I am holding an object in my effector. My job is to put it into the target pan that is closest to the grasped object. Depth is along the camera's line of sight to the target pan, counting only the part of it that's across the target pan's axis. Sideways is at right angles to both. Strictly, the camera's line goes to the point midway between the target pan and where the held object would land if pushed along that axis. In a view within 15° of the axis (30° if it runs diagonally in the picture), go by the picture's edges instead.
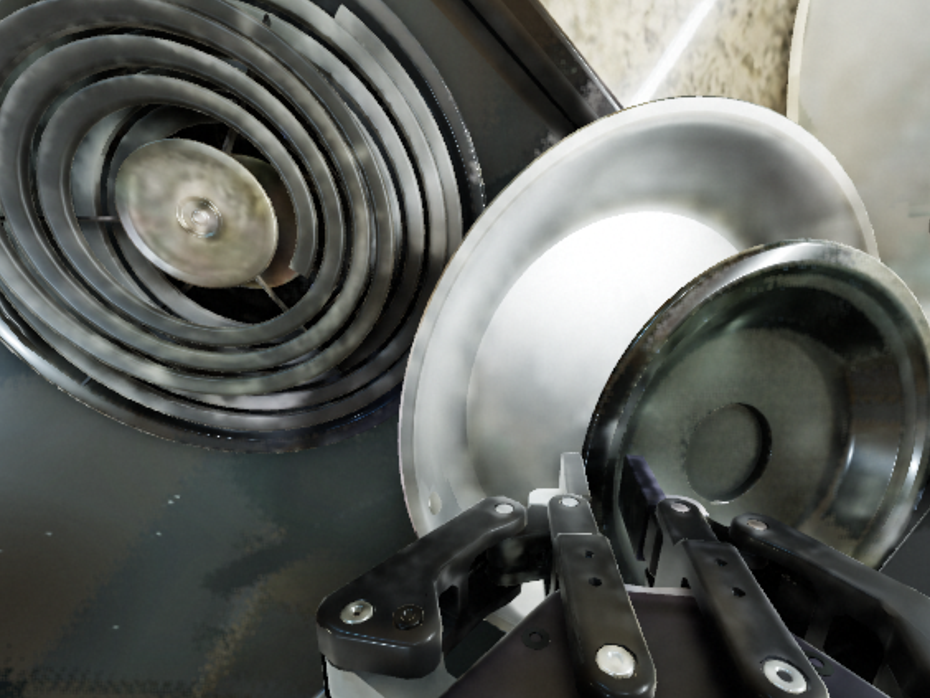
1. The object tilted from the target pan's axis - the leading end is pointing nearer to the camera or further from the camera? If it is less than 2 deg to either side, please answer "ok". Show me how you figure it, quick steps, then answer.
If it were straight, the object would be seen about 52° from end-on
It's seen about 45° from end-on
Its tail end leans 52 - 45 = 7° nearer to the camera, so its leading end points further from the camera
Answer: Further

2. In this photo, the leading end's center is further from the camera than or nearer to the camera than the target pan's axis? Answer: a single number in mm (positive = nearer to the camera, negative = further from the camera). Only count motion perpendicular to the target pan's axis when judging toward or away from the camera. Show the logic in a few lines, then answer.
Leading end at (722, 451), target pan at (676, 423)
Gap along the axis ≈ 36.8 mm
Pushed straight in, it lands at (672, 426)
Its miss has a component of 2.3 px nearer to the camera
Scale that way ≈ 1.28 px/mm
Offset = 2.3 / 1.28 = 1.8 mm
Answer: 1.8

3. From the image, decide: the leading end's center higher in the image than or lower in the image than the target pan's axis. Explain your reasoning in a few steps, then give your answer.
Leading end at (722, 451), target pan at (676, 423)
Gap along the axis ≈ 36.8 mm
Pushed straight in, it lands at (672, 426)
Its miss has a component of 3.9 px toward the bottom of the picture
Scale that way ≈ 1.76 px/mm
Offset = 3.9 / 1.76 = 2.2 mm
Answer: Lower

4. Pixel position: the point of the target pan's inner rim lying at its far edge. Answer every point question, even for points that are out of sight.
(813, 492)

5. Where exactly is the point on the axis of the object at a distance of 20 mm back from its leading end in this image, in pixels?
(753, 464)

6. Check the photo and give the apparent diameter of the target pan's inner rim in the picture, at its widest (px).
558 px

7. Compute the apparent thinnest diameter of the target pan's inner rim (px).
422 px

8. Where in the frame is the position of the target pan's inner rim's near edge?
(436, 303)

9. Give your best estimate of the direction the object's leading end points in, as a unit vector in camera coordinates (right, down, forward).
[-0.25, -0.25, 0.93]

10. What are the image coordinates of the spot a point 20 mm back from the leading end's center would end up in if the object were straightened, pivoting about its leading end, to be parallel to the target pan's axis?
(755, 467)
